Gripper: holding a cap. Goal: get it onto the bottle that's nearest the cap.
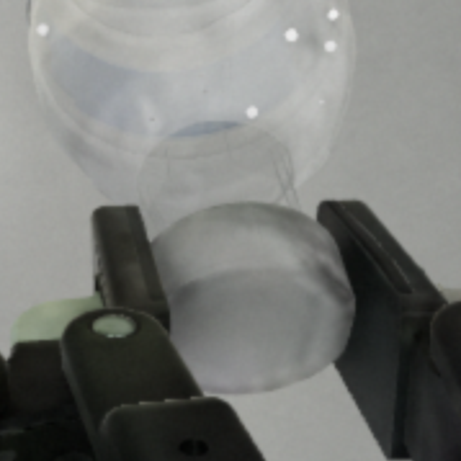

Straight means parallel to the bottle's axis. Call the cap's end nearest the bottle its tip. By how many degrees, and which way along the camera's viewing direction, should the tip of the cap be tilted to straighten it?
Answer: 7.5° away from the camera
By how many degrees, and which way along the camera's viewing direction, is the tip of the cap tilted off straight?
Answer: 7.5° toward the camera
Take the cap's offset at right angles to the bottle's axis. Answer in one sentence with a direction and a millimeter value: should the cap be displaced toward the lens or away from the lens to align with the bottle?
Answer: It should be displaced 2.0 mm toward the lens.
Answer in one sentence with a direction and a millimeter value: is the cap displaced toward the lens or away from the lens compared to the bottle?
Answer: It is displaced 2.0 mm away from the lens.
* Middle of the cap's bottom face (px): (234, 269)
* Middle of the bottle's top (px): (222, 220)
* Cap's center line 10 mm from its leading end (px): (247, 323)
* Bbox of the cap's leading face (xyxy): [133, 197, 337, 333]
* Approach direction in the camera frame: [0.06, -0.55, 0.83]
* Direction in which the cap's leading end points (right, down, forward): [0.00, -0.65, 0.76]
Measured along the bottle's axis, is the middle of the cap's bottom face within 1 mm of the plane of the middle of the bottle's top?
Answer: No
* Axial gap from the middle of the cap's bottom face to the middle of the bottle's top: 9.1 mm
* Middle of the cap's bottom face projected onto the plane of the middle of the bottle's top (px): (226, 230)
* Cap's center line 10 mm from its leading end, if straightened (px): (244, 318)
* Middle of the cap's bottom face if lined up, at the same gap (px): (230, 259)
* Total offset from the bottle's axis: 2.0 mm
